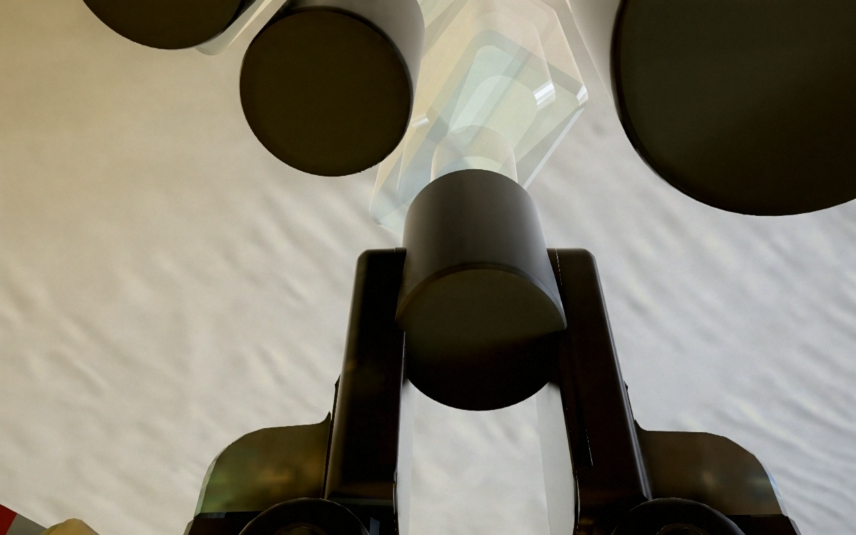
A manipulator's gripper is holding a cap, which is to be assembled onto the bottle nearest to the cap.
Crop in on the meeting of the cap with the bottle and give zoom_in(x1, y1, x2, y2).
zoom_in(290, 90, 630, 430)
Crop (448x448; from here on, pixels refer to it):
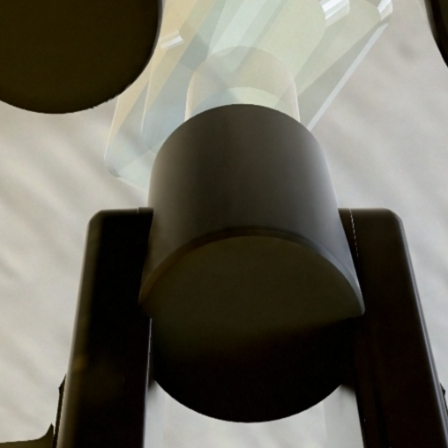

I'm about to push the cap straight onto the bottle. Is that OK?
Not yet. Swing the cap's tail end 2.5° away from the camera, pivoting on its leading end. Shift the cap 4.8 mm towards the camera. Then slide it straight on.

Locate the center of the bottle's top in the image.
(242, 142)

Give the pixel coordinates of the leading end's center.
(240, 188)

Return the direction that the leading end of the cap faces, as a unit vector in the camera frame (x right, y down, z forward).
[0.02, -0.48, 0.88]

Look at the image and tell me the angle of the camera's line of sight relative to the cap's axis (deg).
26.3°

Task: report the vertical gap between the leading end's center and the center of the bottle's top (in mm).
1.4 mm

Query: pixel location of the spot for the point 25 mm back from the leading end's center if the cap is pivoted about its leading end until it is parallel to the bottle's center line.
(241, 329)

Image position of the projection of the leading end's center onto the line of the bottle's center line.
(242, 148)

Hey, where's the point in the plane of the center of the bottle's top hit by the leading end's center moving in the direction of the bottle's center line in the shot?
(240, 182)
